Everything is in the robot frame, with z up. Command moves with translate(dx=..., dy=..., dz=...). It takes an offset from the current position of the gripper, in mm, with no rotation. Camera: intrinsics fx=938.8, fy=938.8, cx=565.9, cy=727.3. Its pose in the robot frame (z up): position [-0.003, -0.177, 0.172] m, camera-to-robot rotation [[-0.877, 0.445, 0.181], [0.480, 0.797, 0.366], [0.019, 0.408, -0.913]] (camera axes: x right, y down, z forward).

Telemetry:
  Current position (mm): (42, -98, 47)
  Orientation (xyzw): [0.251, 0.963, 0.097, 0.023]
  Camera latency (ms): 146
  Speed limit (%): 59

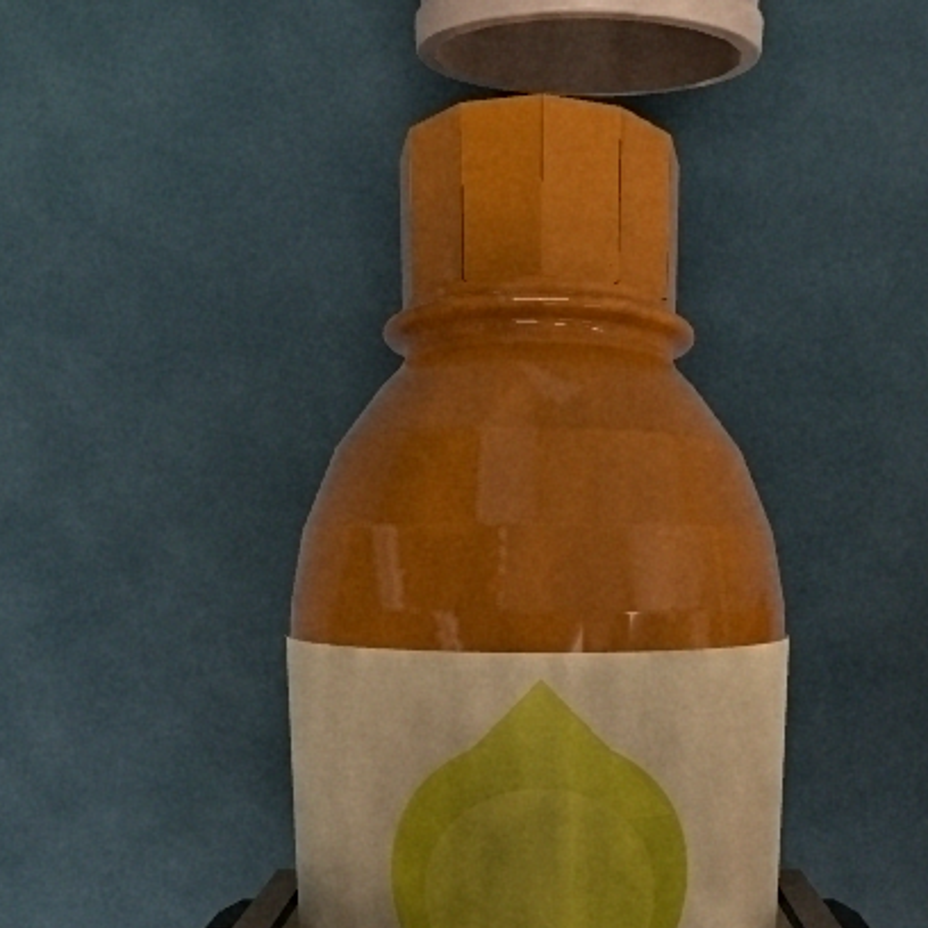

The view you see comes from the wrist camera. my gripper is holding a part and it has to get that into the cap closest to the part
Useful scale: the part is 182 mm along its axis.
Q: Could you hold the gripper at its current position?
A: translate(dx=0, dy=0, dz=0)
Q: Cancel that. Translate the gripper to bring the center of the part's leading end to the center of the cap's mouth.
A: translate(dx=-10, dy=-6, dz=1)
